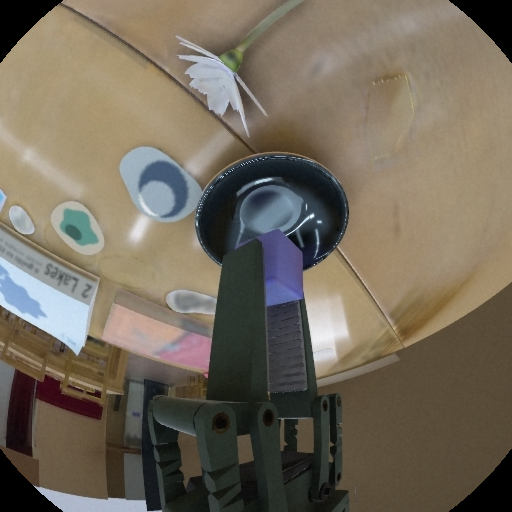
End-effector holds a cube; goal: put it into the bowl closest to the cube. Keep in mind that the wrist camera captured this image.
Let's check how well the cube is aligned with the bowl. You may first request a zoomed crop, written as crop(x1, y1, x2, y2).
crop(90, 70, 390, 370)
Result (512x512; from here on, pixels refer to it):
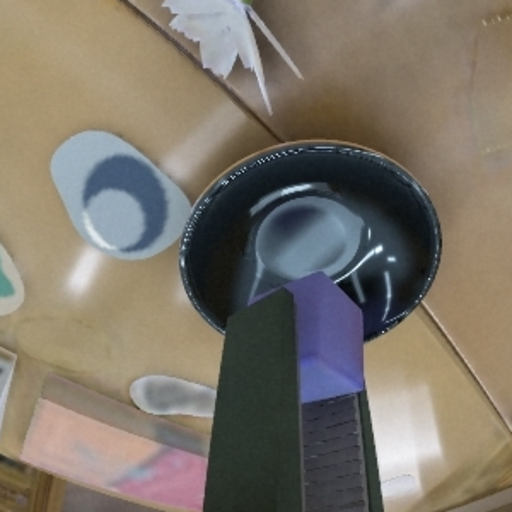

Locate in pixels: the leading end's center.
(307, 304)

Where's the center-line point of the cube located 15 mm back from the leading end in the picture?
(304, 343)

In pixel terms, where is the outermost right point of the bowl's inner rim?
(437, 256)

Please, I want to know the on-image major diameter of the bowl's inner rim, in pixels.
249

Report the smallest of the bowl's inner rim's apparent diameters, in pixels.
198

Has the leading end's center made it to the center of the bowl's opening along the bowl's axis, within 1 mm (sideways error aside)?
no

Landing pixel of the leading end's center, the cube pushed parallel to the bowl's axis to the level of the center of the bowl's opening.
(303, 278)

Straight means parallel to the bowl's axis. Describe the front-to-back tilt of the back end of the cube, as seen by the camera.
Leaning away from the camera

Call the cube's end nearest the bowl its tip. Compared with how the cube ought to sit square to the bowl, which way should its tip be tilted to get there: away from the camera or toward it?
Away from the camera

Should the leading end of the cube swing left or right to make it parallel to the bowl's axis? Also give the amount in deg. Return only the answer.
10° left

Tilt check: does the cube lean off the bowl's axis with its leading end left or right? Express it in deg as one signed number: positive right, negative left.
10

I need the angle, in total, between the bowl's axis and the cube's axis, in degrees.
14
